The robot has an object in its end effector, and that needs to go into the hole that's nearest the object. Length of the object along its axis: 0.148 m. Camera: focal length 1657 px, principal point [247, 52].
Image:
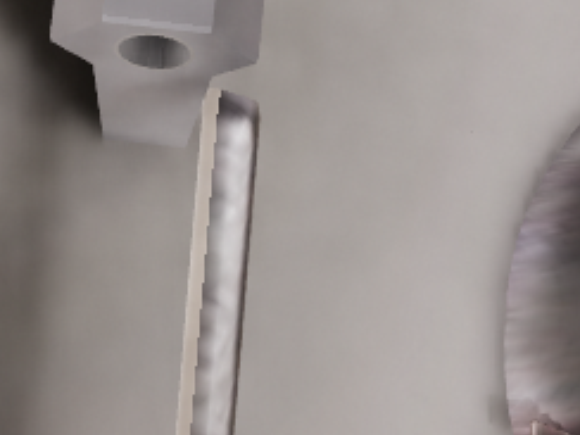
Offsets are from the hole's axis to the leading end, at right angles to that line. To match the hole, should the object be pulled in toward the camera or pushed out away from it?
Pulled in
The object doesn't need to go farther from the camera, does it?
No, it doesn't.
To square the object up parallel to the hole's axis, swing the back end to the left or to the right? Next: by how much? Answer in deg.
Left, 1°
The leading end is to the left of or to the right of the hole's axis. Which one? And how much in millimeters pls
Right, 8 mm
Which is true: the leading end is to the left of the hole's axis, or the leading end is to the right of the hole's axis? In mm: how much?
Right, 8 mm
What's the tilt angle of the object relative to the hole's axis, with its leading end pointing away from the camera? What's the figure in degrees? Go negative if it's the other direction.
-5
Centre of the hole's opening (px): [154, 52]
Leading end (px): [232, 88]
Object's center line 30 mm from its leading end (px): [206, 396]
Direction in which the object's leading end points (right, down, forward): [0.08, -0.98, 0.19]
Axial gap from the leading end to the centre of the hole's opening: 2 mm
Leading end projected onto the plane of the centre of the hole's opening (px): [233, 72]
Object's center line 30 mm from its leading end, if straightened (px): [202, 395]
